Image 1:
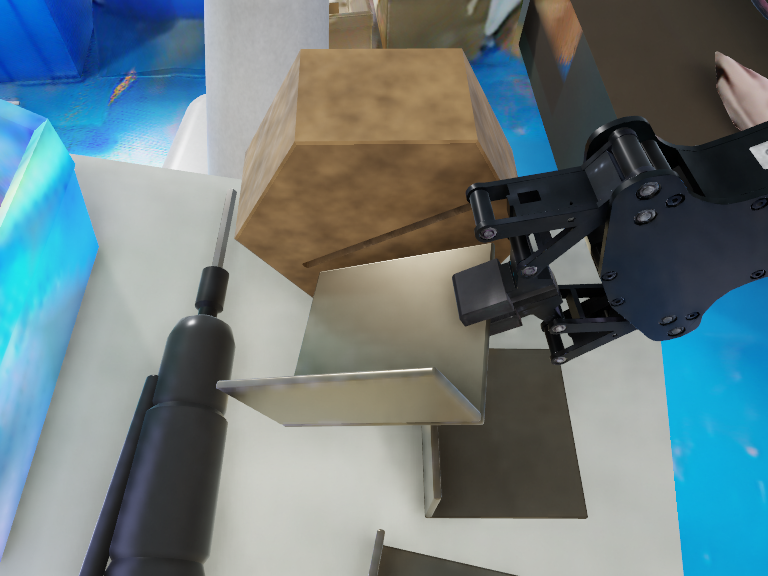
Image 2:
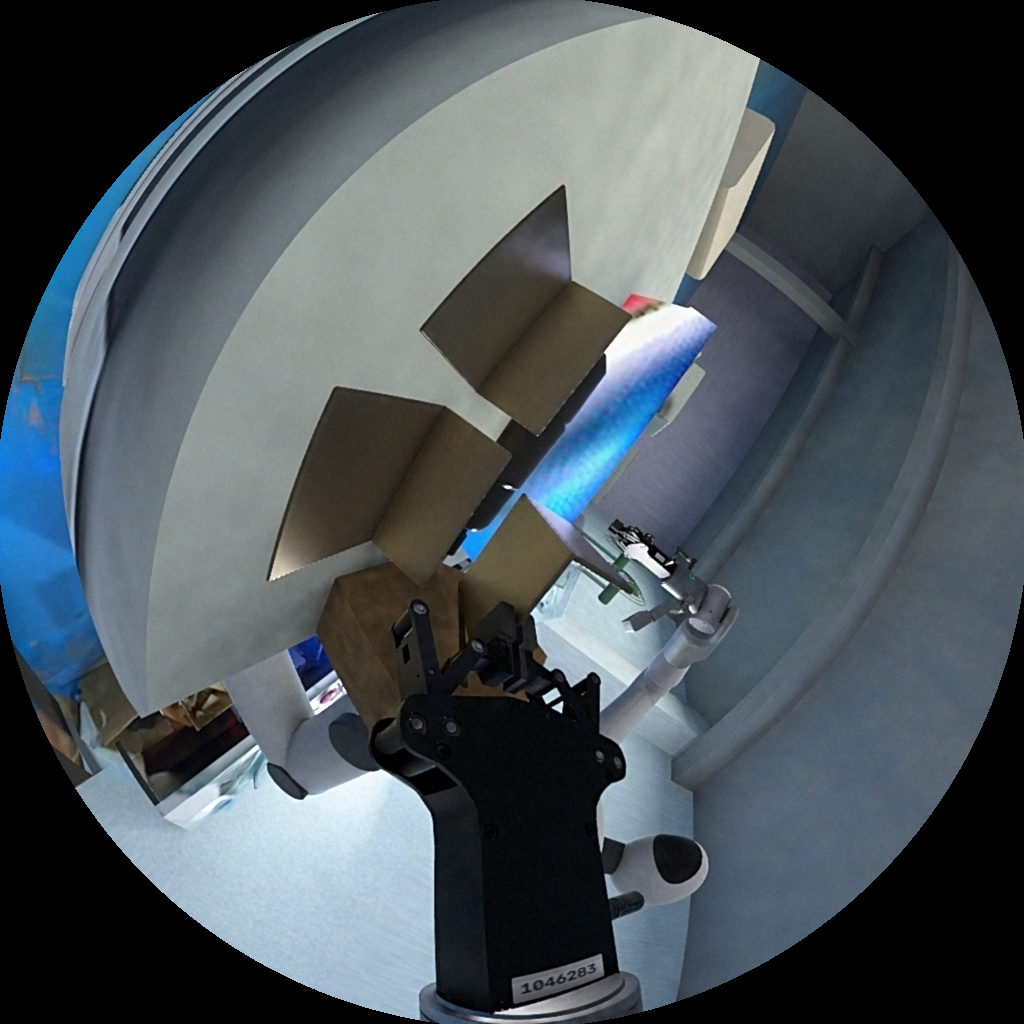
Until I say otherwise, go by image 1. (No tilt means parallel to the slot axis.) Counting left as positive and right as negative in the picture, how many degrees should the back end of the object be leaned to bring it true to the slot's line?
-11°

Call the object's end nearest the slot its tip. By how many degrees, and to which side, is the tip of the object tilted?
11° to the right

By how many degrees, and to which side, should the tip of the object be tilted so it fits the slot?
11° to the left

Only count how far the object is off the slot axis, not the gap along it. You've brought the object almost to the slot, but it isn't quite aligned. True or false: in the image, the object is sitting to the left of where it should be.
False
